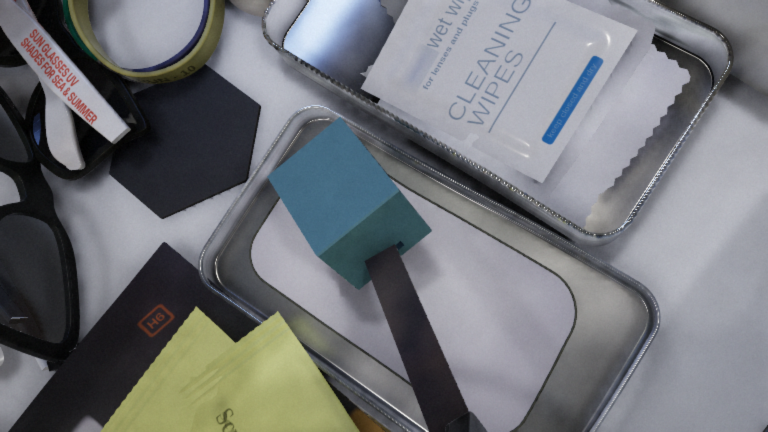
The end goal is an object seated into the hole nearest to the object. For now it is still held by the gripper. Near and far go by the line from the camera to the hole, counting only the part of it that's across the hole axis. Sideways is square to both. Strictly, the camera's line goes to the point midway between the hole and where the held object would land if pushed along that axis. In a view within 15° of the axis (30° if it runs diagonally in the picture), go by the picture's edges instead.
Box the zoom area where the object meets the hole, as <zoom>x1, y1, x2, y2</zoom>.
<zoom>310, 200, 480, 370</zoom>
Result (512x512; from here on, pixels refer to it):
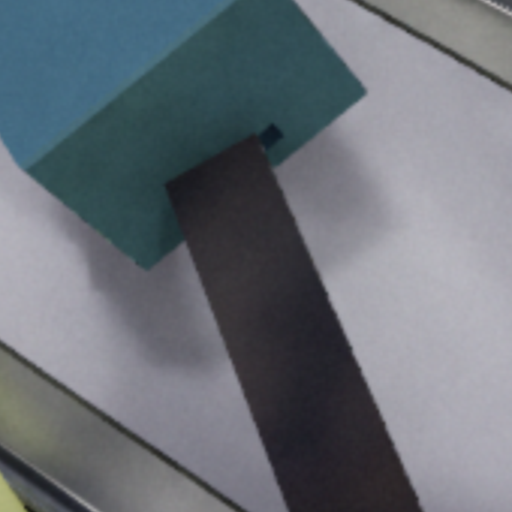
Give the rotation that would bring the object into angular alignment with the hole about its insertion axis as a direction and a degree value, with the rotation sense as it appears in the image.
anticlockwise 7 deg
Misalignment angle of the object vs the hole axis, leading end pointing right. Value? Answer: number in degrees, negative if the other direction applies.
10
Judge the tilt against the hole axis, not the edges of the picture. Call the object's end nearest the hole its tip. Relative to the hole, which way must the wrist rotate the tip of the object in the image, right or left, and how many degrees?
Left, 10 degrees
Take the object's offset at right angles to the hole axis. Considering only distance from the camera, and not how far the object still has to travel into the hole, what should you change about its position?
Move it farther from the camera
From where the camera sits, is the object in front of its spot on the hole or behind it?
in front
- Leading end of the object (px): (211, 161)
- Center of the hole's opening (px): (234, 165)
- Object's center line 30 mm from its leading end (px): (317, 410)
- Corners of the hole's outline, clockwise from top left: (183, 195), (272, 123), (284, 135), (196, 207)
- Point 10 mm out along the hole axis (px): (283, 233)
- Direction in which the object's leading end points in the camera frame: [-0.32, -0.71, 0.62]
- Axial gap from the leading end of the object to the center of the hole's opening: 0.4 mm
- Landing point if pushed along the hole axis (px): (210, 158)
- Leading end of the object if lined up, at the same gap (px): (236, 167)
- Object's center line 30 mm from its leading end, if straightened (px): (369, 382)
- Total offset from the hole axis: 3.8 mm
